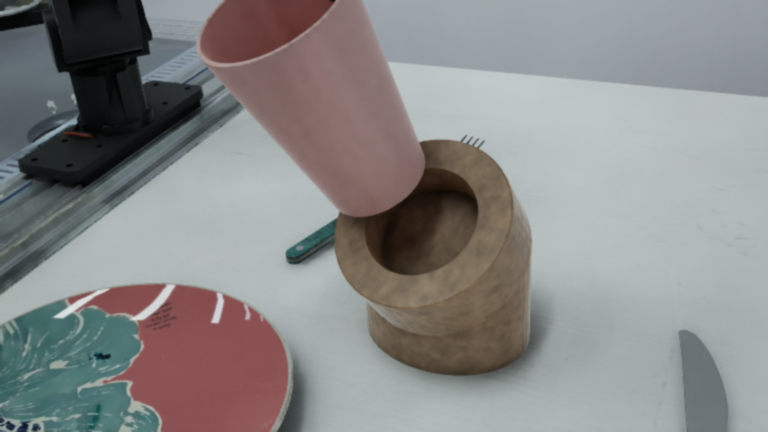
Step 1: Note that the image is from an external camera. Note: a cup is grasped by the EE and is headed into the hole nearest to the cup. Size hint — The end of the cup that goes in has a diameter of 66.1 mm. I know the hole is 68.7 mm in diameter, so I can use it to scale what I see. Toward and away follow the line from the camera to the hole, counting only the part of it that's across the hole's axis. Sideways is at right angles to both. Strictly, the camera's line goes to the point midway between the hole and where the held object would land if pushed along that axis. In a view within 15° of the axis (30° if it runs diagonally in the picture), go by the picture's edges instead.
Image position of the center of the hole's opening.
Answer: (420, 220)
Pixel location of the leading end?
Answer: (378, 178)
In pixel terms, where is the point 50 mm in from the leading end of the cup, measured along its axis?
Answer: (340, 118)
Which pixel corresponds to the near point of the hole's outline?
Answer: (451, 260)
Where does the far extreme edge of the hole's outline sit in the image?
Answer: (391, 182)
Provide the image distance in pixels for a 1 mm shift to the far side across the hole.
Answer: 1.4
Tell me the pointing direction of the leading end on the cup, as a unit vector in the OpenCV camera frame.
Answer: [0.42, 0.64, 0.64]
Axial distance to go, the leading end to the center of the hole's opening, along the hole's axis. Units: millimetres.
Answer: 7.5 mm
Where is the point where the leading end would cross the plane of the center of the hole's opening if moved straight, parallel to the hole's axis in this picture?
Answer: (383, 185)
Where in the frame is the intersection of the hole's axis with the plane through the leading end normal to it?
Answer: (415, 214)
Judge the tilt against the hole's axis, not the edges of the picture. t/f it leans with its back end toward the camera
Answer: false
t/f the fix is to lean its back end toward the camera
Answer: true
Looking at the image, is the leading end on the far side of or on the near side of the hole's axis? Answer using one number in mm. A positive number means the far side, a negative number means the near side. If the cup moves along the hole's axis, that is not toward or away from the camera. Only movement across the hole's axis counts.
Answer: +36.5
